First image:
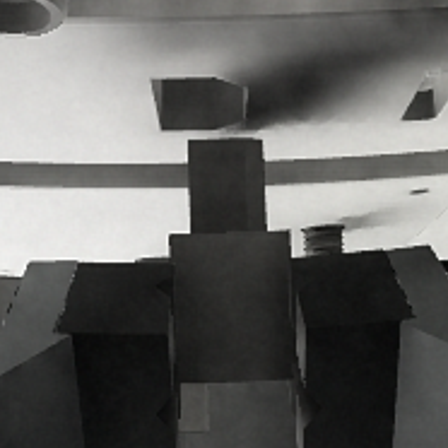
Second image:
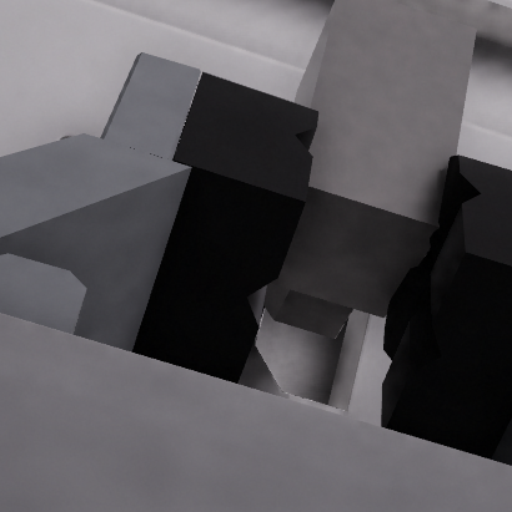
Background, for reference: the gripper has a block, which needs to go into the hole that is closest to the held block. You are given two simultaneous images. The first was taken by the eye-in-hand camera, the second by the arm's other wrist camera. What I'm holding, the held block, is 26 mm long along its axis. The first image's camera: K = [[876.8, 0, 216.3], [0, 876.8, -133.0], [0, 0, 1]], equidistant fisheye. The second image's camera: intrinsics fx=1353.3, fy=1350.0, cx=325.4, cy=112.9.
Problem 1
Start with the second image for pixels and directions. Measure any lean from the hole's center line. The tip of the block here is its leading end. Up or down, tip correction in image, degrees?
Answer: Up 9°

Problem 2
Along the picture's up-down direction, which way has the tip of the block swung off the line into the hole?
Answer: Downward

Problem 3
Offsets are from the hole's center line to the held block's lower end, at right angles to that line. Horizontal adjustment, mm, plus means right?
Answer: 1.8 mm

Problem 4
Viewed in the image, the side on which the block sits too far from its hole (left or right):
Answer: Left

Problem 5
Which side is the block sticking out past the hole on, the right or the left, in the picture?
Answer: left

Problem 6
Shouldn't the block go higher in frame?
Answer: No

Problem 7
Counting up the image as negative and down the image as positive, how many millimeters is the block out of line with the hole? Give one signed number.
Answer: -3.9 mm

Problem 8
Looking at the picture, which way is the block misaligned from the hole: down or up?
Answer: Up

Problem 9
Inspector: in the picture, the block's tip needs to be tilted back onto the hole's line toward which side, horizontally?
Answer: Right

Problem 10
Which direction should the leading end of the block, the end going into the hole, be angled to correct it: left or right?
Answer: right

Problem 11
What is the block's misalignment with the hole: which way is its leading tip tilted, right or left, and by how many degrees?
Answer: Left, 2 degrees
